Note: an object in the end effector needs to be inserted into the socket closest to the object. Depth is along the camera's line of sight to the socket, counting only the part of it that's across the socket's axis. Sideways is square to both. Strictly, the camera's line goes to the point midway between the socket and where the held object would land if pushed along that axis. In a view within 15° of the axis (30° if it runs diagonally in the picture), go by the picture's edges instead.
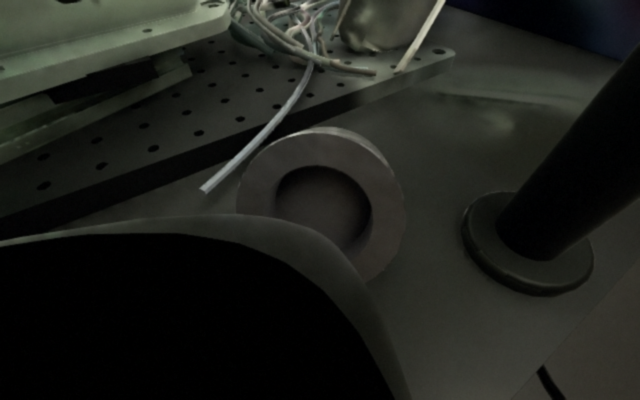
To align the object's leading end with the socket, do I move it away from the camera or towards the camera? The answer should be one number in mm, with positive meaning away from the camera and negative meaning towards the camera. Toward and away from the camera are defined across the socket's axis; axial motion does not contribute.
0
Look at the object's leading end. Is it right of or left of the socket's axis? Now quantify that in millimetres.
0 mm
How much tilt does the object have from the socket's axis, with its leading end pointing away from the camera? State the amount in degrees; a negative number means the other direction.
8
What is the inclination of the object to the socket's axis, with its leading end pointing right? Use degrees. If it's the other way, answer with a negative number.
6
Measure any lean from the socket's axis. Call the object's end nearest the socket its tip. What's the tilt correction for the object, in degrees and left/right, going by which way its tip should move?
6° left
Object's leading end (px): [290, 288]
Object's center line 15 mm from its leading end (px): [257, 336]
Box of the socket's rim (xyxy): [263, 165, 373, 269]
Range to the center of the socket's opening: 8.5 cm
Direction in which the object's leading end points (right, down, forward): [0.18, -0.12, 0.98]
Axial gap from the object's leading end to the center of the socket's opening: 35 mm
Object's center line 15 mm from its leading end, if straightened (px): [263, 354]
